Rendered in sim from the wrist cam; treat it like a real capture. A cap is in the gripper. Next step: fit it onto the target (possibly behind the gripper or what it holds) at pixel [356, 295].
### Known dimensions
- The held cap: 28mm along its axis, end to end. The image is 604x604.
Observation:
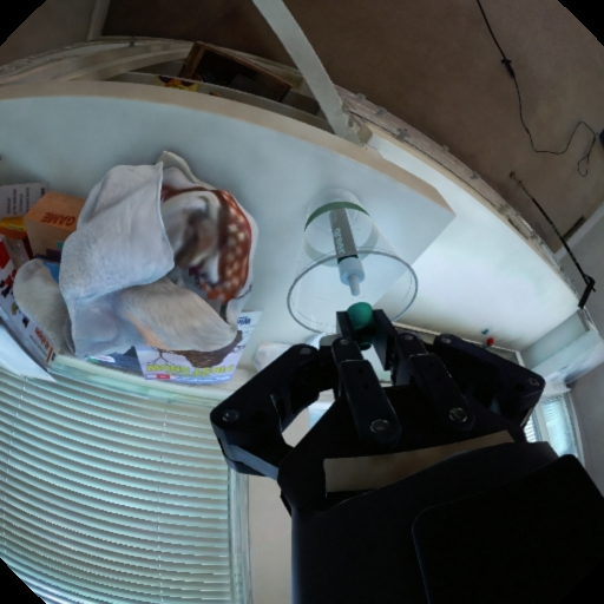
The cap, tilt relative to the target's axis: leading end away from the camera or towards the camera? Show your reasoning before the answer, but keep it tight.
If it were straight, the cap would be seen about 56° from end-on
It's seen about 50° from end-on
Its tail end leans 56 - 50 = 6° towards the camera, so its leading end points away from the camera
Final answer: Away
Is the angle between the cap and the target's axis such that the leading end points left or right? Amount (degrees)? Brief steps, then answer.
Leading end at (358, 310)
20 mm back along its center line: (362, 336)
If it were straight, that would be at (364, 337)
The difference has a component of 1.6 px left
At about 1.66 px/mm, that's 1.6 / 1.66 = 1.0 mm
Its tail end leans asin(1.0 / 20) = 3° that way, so its leading end points right
Final answer: Right, 3°
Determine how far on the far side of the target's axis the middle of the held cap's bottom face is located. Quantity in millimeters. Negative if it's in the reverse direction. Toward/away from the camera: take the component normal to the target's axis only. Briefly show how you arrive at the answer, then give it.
Leading end at (358, 310), target at (356, 295)
Gap along the axis ≈ 13.0 mm
Pushed straight on, it lands at (355, 294)
Its miss has a component of 0.4 px towards the camera
Scale that way ≈ 0.91 px/mm
Offset = 0.4 / 0.91 = 0.4 mm
Final answer: -0.4
